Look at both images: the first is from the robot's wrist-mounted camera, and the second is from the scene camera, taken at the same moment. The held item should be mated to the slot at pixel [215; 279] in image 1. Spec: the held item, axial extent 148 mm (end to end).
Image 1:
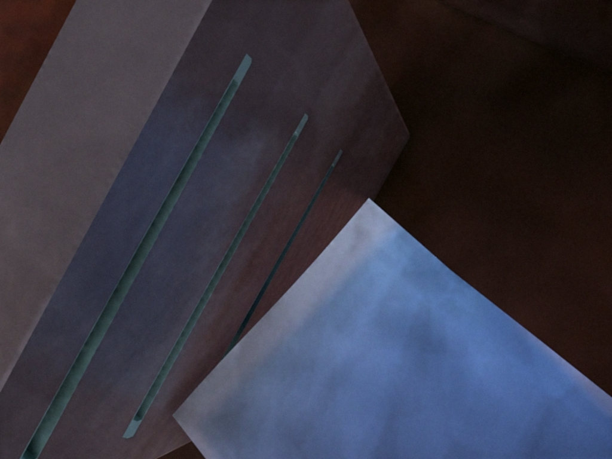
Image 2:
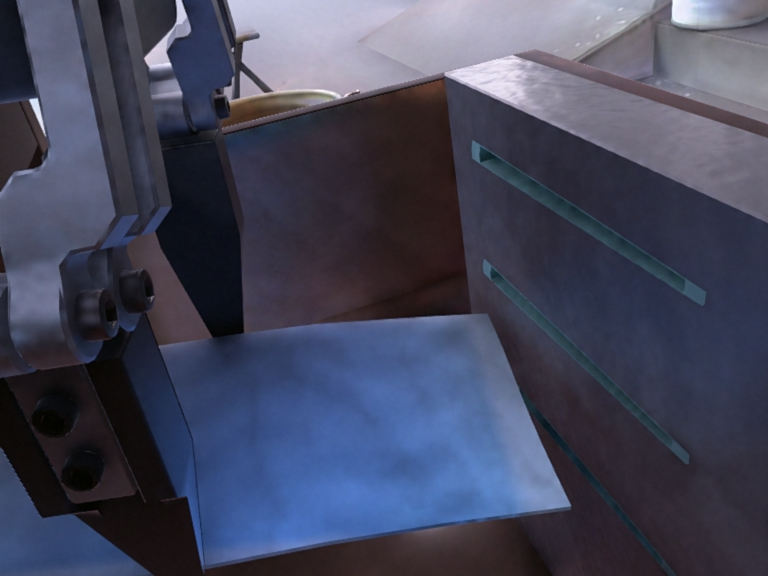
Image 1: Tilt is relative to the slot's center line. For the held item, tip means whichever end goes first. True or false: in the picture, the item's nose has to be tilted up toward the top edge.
False
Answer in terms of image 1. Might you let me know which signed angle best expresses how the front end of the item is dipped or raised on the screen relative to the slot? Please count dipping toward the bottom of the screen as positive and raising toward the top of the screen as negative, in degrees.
-15°
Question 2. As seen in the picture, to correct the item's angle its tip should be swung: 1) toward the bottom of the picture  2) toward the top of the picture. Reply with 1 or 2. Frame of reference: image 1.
1
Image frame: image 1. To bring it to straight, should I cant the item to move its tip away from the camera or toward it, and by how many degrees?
Tip toward the camera, 2°
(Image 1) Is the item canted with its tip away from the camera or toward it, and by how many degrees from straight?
Tip away from the camera, 2°
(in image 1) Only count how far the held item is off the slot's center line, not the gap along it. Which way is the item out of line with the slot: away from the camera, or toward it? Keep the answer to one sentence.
It is out of line away from the camera.
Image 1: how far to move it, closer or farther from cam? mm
closer, 12.7 mm
